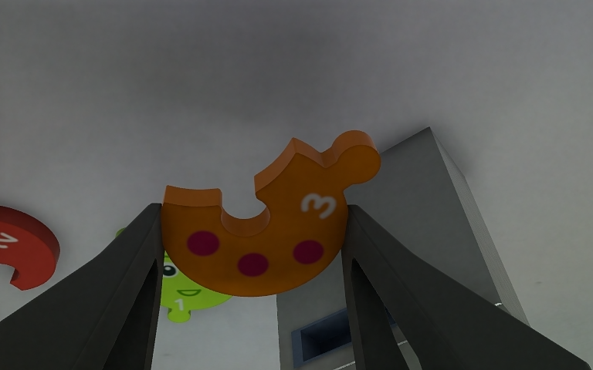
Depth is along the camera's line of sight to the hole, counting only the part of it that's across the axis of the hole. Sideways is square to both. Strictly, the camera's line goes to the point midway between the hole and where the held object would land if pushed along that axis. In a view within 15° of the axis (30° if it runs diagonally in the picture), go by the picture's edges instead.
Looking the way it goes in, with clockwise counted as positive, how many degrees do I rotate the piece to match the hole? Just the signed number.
+7.8
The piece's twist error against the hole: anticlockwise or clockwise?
The twist error is anticlockwise.
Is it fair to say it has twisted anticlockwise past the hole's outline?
Yes
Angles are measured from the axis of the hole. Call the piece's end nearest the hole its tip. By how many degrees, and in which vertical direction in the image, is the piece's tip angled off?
8.6° down
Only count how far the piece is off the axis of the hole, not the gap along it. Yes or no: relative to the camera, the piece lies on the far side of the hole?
Yes
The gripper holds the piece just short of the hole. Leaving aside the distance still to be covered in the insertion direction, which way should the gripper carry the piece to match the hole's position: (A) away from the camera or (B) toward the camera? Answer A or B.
B
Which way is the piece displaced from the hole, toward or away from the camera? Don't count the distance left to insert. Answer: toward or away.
away
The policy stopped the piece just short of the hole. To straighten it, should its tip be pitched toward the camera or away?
Its tip should be pitched away from the camera.
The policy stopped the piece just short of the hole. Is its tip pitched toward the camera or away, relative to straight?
Its tip is pitched toward the camera.
